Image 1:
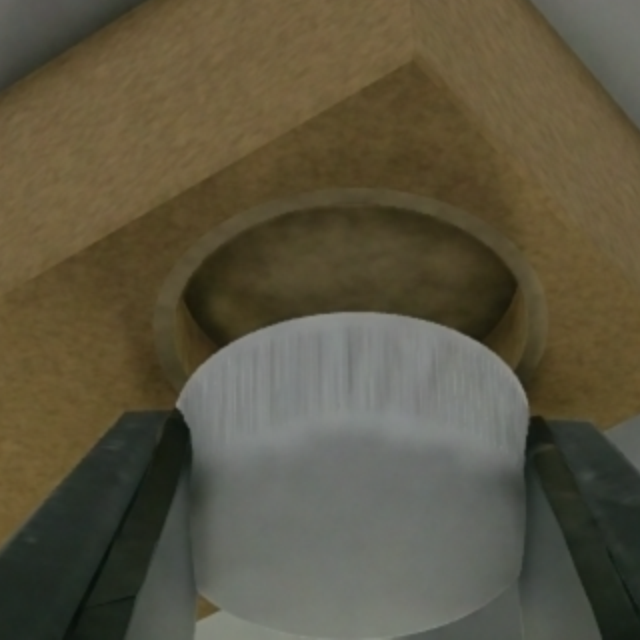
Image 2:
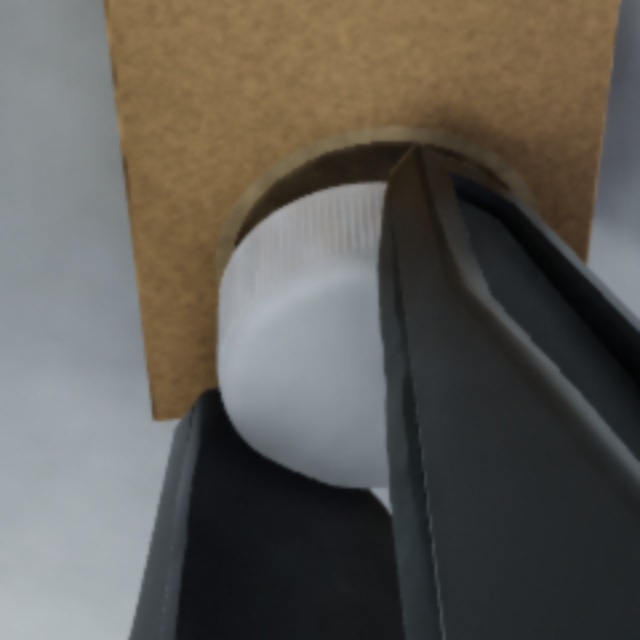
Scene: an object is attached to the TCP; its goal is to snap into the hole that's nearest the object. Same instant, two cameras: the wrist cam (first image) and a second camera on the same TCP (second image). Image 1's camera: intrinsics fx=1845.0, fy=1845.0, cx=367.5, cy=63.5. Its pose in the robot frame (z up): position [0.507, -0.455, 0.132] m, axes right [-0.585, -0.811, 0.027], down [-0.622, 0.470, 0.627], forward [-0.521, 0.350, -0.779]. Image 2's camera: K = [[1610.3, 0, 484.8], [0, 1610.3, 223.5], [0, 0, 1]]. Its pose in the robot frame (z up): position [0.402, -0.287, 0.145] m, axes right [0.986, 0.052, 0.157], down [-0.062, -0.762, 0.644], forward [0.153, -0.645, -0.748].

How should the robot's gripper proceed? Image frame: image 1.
Swing the object's rear end 3.8 degrees nearer to the camera, pivoting on its leading end. Shift the object 2 mm nearer to the camera. Then guide it straight in.
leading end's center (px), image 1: (351, 425)
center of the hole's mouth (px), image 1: (351, 333)
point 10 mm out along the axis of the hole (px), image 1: (353, 428)
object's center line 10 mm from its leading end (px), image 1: (354, 534)
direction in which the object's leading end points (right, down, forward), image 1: [-0.03, -0.68, 0.74]
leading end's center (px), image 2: (372, 302)
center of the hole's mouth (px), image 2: (382, 259)
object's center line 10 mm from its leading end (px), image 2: (377, 376)
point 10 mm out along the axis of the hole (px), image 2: (394, 330)
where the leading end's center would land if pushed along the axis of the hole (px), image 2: (363, 248)
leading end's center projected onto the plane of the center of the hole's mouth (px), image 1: (349, 353)

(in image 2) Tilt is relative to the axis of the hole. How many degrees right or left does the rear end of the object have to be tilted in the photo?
2.9° right.

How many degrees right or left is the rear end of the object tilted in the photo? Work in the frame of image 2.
2.9° left.
